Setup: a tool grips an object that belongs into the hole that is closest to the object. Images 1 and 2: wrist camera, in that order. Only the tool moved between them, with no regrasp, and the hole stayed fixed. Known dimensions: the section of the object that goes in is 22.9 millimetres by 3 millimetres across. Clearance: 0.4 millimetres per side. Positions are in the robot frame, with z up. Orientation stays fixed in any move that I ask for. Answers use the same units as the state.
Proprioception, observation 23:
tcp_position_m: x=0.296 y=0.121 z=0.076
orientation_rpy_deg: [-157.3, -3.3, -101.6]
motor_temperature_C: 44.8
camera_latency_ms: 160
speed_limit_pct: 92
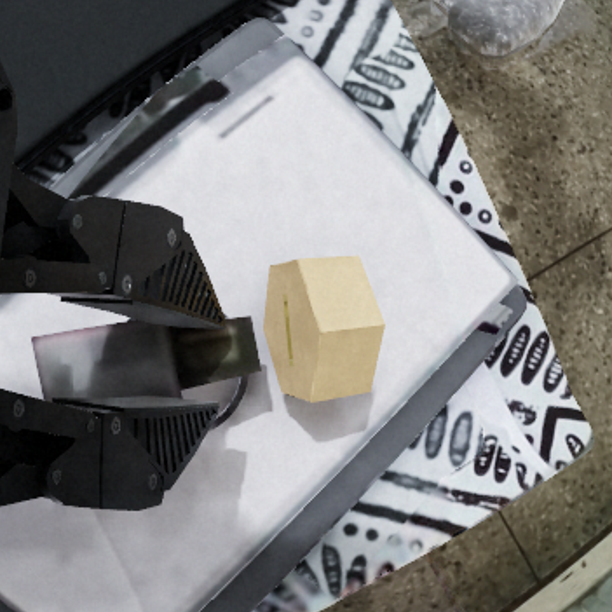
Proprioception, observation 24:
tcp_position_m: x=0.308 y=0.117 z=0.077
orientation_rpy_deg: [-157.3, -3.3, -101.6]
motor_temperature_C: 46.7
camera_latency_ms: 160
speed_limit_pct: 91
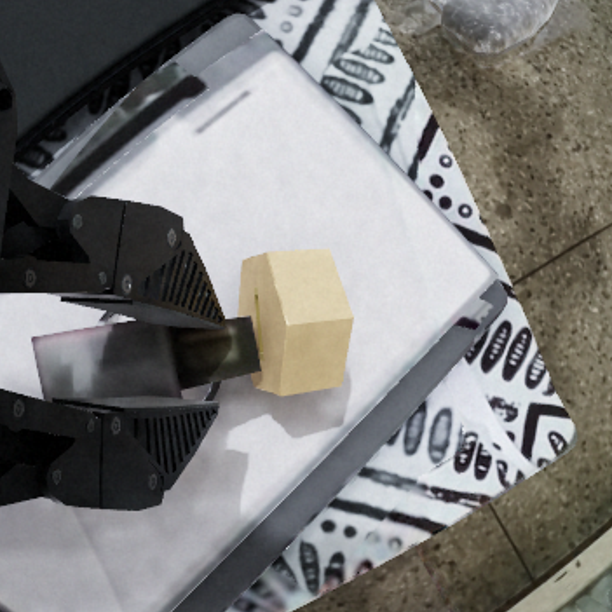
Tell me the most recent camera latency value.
160 ms
